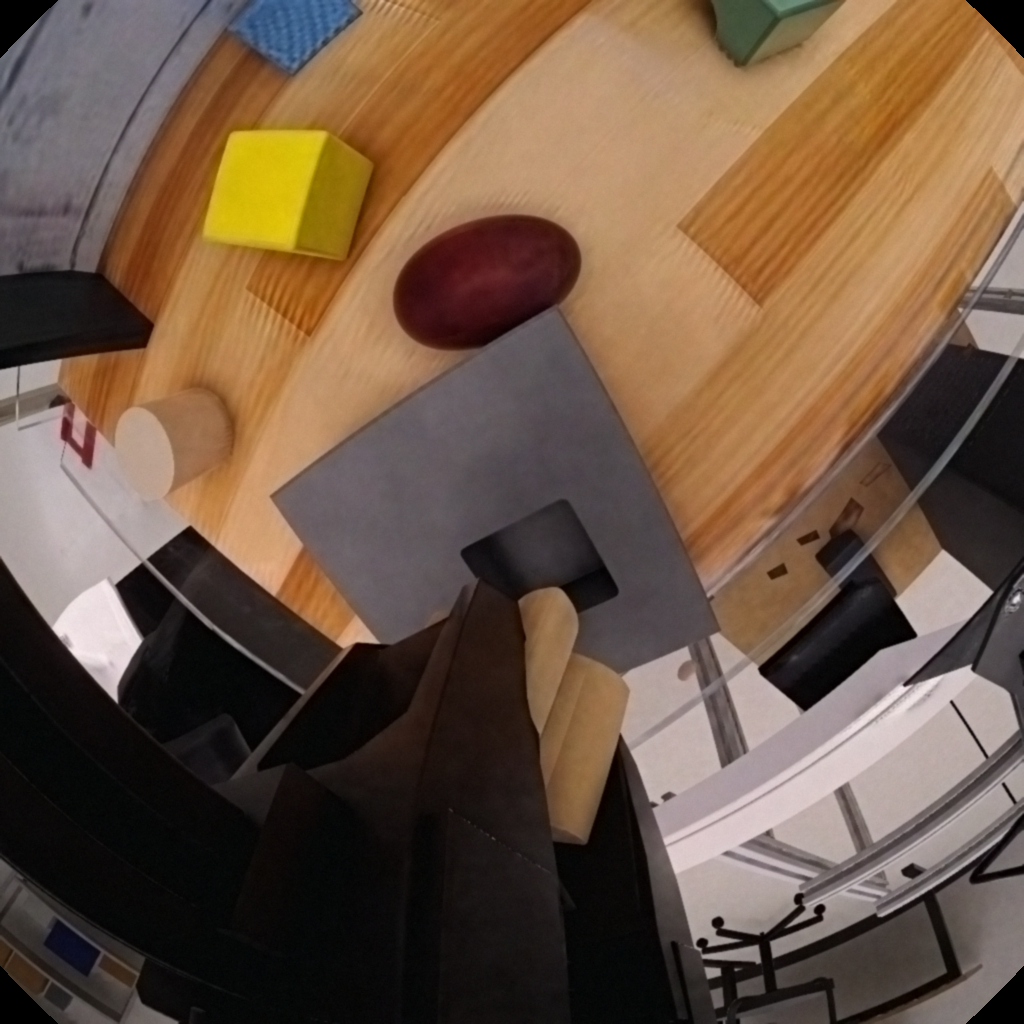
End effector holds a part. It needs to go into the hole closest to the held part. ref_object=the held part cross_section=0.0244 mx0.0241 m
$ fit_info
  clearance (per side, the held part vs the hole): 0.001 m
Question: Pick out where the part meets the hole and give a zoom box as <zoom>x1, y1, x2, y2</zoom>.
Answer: <zoom>300, 390, 740, 830</zoom>
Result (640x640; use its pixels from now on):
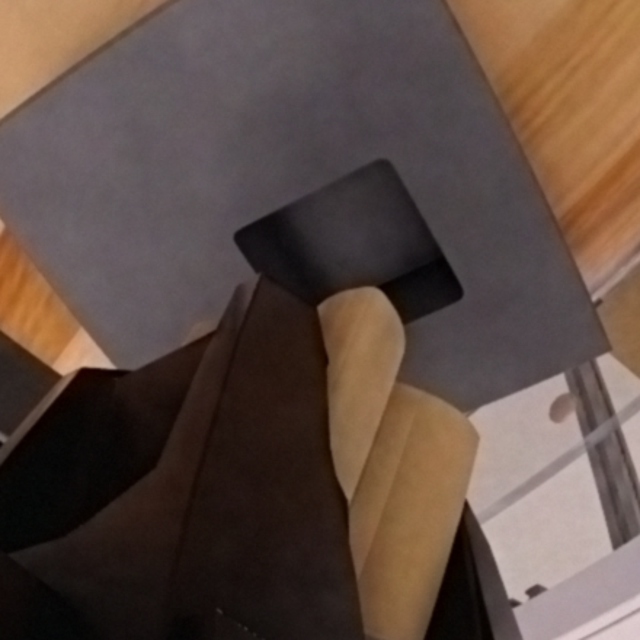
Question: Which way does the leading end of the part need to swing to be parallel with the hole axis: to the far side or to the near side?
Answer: Far side
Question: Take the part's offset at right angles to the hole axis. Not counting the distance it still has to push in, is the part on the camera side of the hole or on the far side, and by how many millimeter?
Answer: On the camera side, 4 mm.
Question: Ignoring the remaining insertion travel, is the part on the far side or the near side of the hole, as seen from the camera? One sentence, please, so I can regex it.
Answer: It is on the near side.
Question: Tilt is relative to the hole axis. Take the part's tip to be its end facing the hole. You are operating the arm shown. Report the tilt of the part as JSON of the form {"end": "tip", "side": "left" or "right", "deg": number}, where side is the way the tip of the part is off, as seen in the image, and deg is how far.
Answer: {"end": "tip", "side": "right", "deg": 13}
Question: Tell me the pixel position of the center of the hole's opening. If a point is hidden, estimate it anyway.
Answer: (349, 266)
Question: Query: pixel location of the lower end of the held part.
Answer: (336, 384)
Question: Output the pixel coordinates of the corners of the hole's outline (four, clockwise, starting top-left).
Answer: (228, 234), (386, 154), (467, 297), (318, 360)
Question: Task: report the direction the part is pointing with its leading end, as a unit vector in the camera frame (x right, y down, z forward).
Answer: [0.34, -0.56, 0.75]
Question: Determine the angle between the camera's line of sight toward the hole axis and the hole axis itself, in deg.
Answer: 30
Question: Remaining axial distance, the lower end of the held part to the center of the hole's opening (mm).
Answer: 32 mm
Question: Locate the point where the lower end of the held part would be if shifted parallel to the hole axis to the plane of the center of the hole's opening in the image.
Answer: (353, 243)
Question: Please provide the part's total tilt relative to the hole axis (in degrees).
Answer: 19
